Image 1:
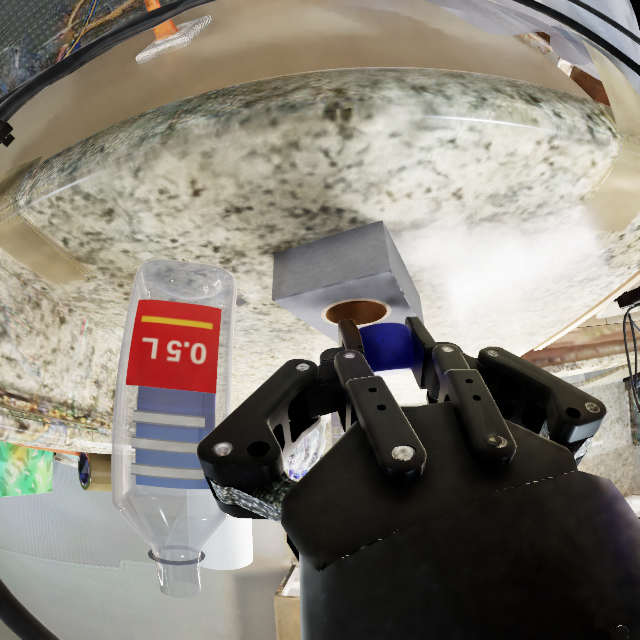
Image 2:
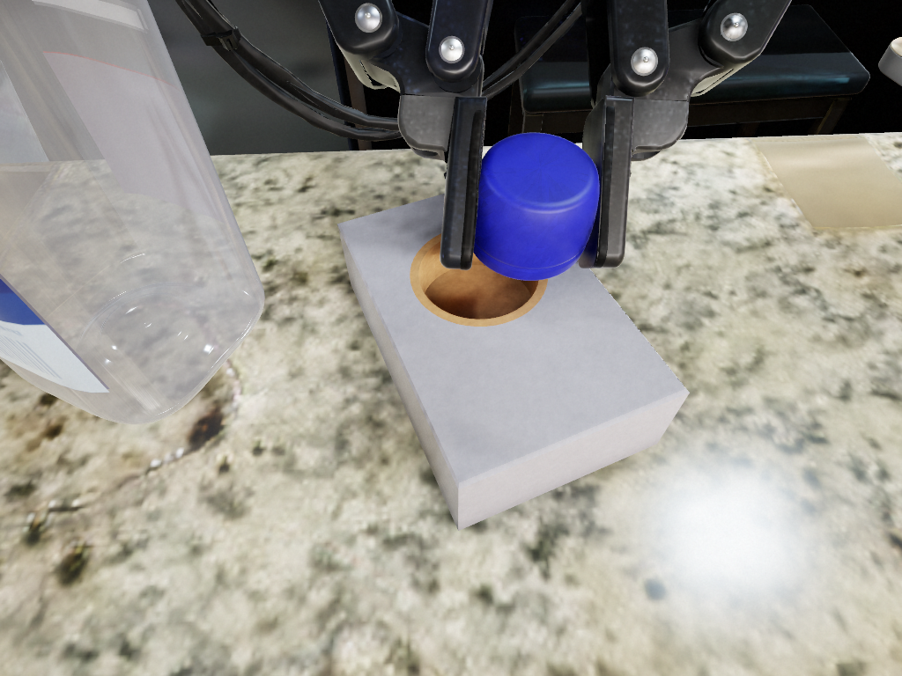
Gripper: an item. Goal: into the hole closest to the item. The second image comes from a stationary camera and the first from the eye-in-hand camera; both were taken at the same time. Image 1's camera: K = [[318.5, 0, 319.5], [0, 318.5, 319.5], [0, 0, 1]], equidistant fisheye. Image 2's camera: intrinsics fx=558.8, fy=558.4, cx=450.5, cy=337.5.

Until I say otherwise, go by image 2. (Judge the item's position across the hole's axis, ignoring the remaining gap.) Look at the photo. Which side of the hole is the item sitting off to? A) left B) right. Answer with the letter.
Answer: B
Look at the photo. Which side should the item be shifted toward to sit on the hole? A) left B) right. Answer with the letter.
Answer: A
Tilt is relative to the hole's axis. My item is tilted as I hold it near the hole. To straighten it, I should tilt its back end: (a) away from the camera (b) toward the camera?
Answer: a
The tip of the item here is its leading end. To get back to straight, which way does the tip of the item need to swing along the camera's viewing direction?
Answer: Toward the camera
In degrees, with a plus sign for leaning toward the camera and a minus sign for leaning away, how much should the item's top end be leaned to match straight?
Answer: -6°
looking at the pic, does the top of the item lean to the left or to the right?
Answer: right
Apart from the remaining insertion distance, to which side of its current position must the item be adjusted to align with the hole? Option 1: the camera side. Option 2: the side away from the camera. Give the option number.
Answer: 1
